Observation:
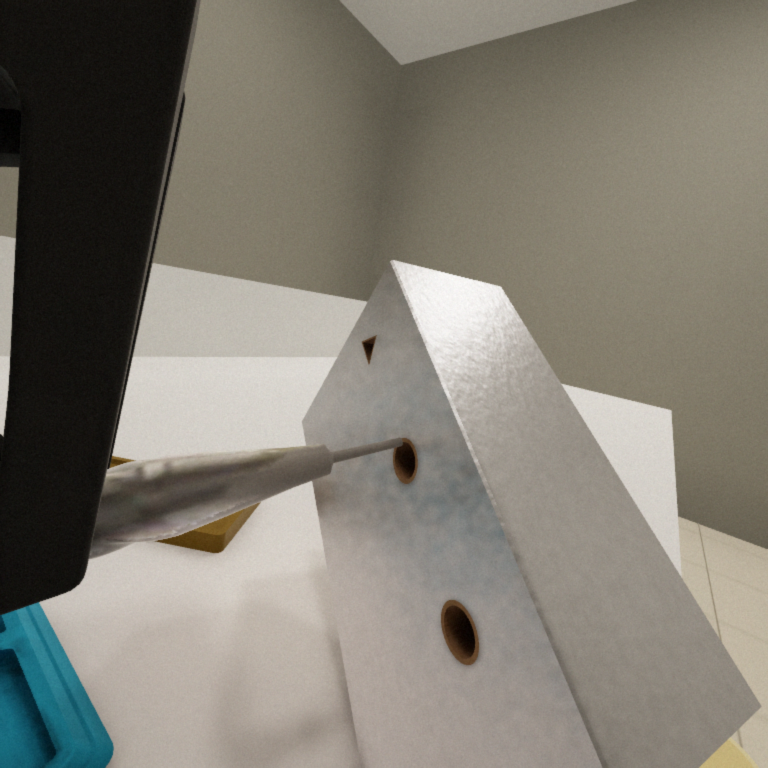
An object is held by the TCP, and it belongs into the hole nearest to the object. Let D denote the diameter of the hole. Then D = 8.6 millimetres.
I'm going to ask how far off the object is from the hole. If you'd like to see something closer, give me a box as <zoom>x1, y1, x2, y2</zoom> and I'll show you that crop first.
<zoom>280, 370, 440, 530</zoom>
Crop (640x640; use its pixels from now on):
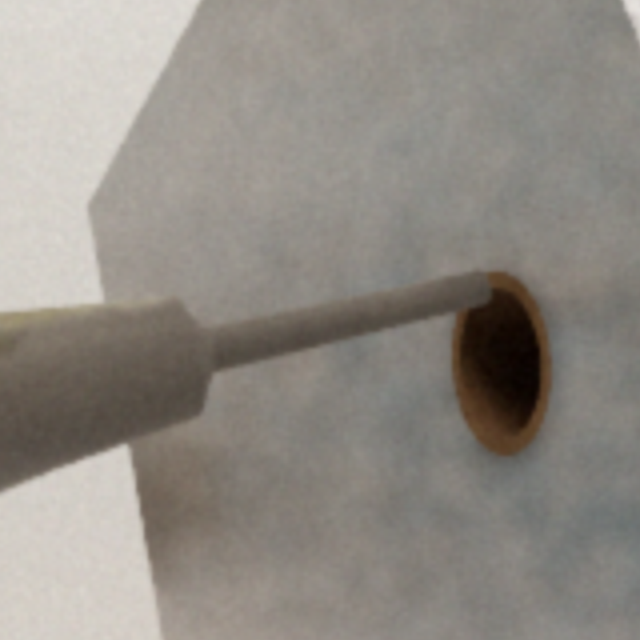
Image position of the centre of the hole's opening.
[498, 362]
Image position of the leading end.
[482, 287]
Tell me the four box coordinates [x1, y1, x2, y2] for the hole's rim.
[460, 288, 541, 438]
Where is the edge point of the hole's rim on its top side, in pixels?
[495, 287]
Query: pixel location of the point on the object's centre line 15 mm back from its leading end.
[235, 343]
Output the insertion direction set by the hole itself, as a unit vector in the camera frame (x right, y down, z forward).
[0.86, 0.05, 0.50]
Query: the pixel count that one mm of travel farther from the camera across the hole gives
9.4
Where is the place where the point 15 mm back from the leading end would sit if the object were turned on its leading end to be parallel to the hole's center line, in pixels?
[239, 294]
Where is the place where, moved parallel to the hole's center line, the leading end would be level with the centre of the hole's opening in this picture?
[515, 286]
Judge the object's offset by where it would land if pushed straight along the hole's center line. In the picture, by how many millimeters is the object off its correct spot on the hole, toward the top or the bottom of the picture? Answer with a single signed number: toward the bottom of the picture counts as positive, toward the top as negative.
-4.3 mm
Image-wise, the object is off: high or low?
High
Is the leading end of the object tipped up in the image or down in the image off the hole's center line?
Up
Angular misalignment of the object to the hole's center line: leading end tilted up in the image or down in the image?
Up
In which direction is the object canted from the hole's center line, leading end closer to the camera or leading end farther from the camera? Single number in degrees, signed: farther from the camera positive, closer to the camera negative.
-5
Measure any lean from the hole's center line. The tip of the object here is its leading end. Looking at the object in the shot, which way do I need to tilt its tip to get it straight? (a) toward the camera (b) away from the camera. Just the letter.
b
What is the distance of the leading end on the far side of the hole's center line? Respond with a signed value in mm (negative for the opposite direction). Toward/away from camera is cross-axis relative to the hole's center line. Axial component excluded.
-2.1
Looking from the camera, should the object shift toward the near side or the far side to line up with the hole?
Far side
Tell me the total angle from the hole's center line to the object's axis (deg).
11
